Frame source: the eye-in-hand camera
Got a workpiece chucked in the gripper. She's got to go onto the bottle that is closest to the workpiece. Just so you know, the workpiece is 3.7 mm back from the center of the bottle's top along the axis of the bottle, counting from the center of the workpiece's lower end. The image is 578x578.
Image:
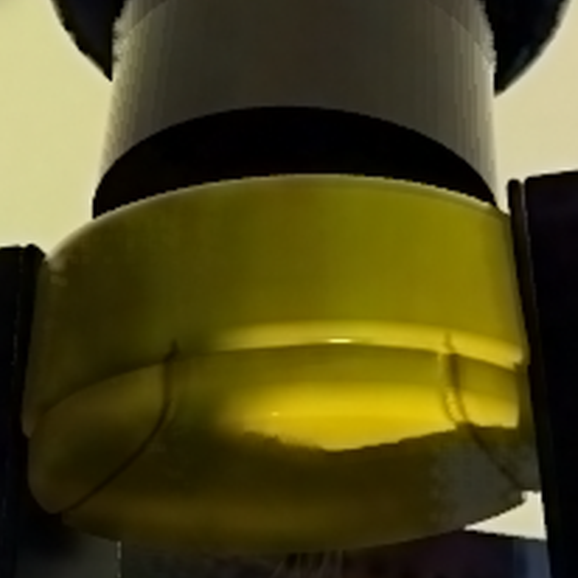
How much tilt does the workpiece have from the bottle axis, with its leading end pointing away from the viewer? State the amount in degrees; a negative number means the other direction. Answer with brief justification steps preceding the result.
If it were straight, the workpiece would be seen about 60° from end-on
It's seen about 68° from end-on
Its rear end leans 68 - 60 = 8° away from the viewer, so its leading end points toward the viewer
So: -8

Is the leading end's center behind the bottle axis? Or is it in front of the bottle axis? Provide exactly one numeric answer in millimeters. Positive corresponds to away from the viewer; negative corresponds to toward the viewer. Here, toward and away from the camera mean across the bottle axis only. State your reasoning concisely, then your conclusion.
Leading end at (292, 285), bottle at (296, 231)
Gap along the axis ≈ 3.7 mm
Pushed straight on, it lands at (294, 245)
Its miss has a component of 13.9 px away from the viewer
Scale that way ≈ 6.63 px/mm
Offset = 13.9 / 6.63 = 2.1 mm
So: +2.1

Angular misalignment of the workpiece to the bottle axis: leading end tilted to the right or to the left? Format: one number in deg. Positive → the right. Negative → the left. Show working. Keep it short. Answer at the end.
Leading end at (292, 285)
10 mm back along its center line: (296, 411)
If it were straight, that would be at (284, 404)
The difference has a component of 12.5 px to the right
At about 13.2 px/mm, that's 12.5 / 13.2 = 0.9 mm
Its rear end leans asin(0.9 / 10) = 5° that way, so its leading end points to the left
So: -5
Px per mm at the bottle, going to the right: 12.4
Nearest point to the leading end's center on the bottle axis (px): (293, 272)
